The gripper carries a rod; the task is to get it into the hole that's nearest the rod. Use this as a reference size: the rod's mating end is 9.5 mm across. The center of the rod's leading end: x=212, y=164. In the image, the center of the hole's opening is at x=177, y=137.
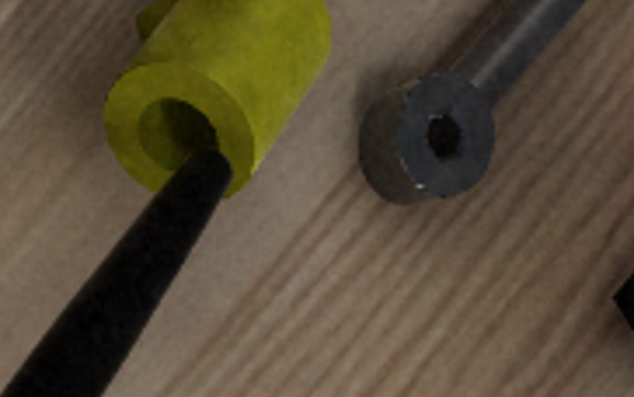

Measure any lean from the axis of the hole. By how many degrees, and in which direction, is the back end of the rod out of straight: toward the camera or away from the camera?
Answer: 5°, toward the camera
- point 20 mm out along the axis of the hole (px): x=121, y=215
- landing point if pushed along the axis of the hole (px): x=225, y=145

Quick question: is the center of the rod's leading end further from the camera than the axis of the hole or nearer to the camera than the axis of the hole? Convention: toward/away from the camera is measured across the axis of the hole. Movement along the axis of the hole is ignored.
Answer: nearer

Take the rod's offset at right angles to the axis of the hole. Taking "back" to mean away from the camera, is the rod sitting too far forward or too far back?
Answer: too far forward
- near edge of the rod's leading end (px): x=224, y=147
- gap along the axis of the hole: 5.0 mm
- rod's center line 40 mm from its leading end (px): x=102, y=322
